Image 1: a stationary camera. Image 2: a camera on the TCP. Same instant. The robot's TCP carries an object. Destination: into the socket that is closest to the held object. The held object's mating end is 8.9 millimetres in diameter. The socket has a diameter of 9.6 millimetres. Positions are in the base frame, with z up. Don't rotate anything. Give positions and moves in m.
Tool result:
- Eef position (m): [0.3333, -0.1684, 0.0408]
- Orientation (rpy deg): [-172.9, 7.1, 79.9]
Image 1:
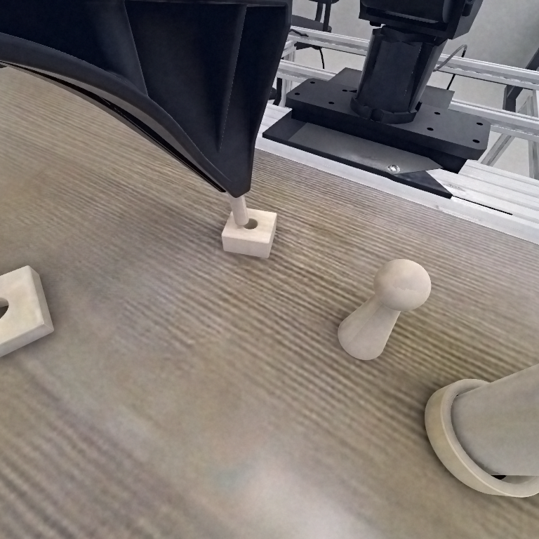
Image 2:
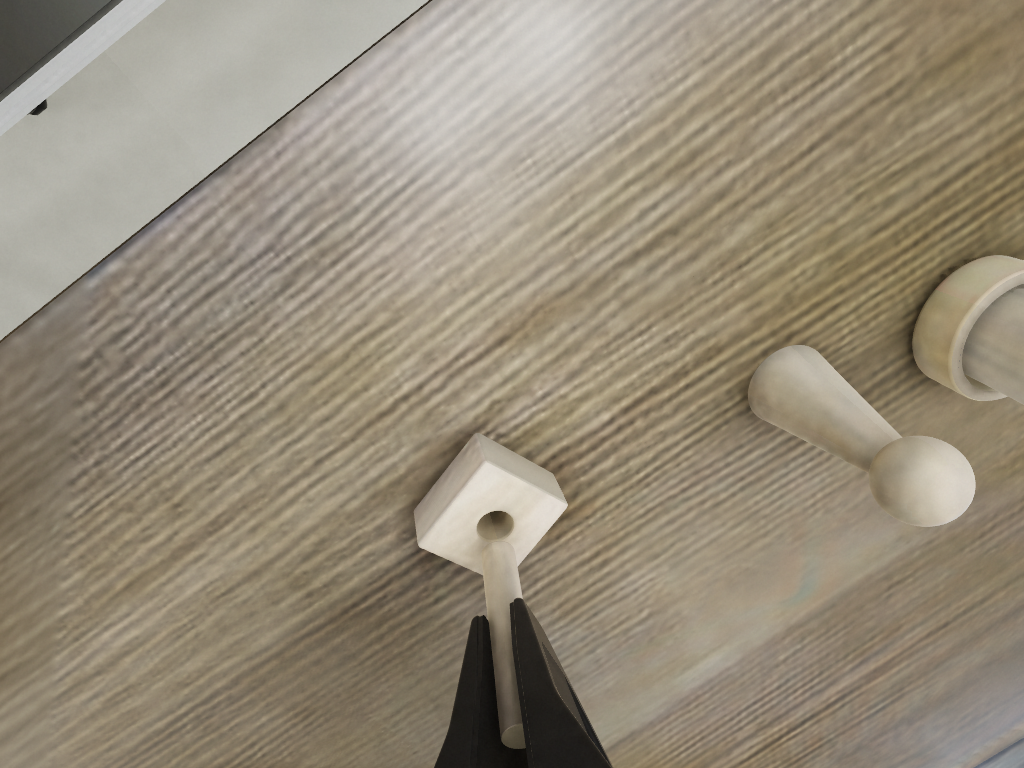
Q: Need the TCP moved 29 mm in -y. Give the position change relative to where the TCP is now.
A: [0.0000, -0.0290, 0.0000]
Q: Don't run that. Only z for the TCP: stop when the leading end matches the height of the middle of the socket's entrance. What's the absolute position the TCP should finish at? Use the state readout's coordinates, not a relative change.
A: [0.3333, -0.1684, 0.0373]
